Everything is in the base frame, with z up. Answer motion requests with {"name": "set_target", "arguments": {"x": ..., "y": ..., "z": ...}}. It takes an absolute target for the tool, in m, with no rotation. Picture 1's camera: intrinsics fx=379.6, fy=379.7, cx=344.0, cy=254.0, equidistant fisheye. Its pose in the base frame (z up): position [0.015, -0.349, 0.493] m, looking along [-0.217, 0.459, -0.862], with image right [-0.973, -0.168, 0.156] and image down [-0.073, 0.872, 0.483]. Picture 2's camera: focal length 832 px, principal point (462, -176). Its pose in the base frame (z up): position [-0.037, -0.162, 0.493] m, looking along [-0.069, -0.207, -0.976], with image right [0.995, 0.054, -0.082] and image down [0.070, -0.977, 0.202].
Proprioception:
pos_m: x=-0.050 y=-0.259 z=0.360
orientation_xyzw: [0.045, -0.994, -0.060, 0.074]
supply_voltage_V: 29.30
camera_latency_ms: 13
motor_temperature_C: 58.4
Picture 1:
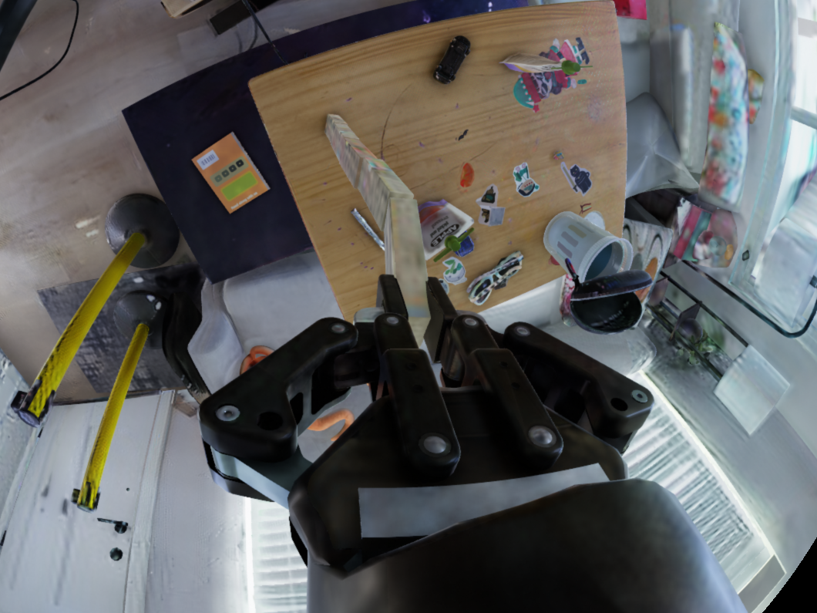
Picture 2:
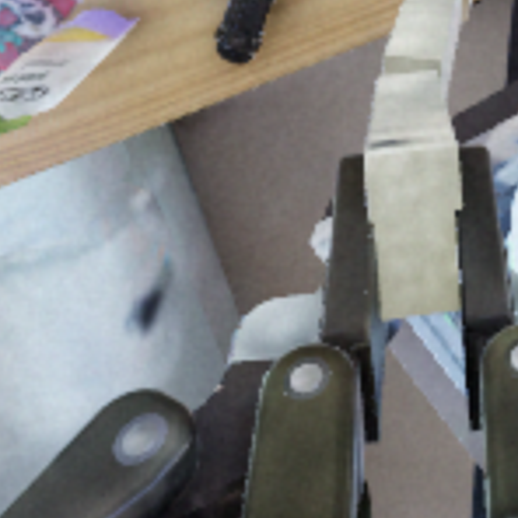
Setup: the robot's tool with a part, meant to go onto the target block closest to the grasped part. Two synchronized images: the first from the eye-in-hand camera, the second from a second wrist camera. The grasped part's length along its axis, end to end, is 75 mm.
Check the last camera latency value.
13 ms
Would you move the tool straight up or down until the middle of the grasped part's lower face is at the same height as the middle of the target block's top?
{"name": "set_target", "arguments": {"x": -0.050, "y": -0.259, "z": 0.353}}
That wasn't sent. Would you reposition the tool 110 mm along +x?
{"name": "set_target", "arguments": {"x": 0.060, "y": -0.259, "z": 0.360}}
